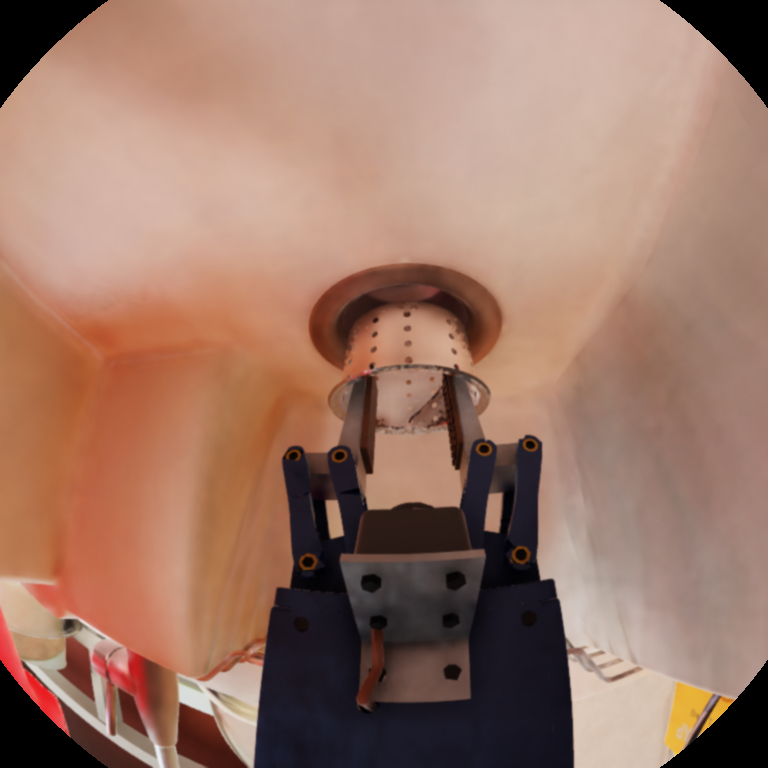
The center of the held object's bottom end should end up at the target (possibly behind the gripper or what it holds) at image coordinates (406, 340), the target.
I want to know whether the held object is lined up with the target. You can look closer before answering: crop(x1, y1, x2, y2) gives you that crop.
crop(260, 190, 560, 490)
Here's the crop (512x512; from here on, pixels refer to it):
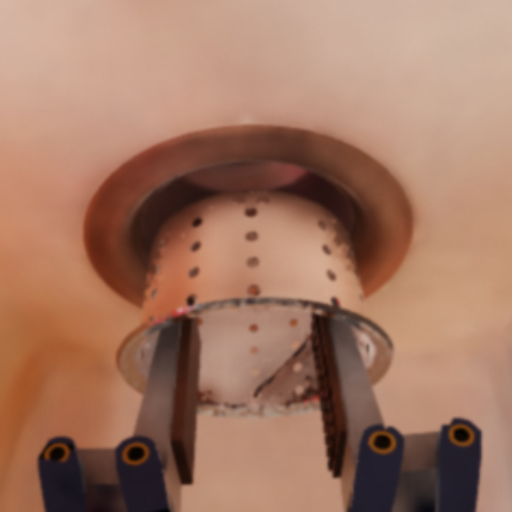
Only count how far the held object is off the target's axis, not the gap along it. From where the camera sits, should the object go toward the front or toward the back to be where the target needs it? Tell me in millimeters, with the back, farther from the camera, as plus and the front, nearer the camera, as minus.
+9.6 mm
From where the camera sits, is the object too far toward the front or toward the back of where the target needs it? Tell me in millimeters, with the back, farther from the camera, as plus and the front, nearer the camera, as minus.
-9.6 mm
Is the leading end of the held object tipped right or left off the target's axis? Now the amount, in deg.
0°
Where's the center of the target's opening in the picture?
(249, 256)
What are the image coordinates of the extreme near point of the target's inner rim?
(244, 161)
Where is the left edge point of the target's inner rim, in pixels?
(118, 262)
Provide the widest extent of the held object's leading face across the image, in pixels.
195 px
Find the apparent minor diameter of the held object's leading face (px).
116 px
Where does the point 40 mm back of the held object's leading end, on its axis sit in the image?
(255, 365)
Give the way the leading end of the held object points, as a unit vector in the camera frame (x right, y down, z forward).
[0.01, -0.88, 0.47]
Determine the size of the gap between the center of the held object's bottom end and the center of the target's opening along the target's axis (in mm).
5.4 mm
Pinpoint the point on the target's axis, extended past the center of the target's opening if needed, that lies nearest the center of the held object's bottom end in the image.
(249, 269)
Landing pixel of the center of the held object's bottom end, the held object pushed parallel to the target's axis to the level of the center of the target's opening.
(251, 239)
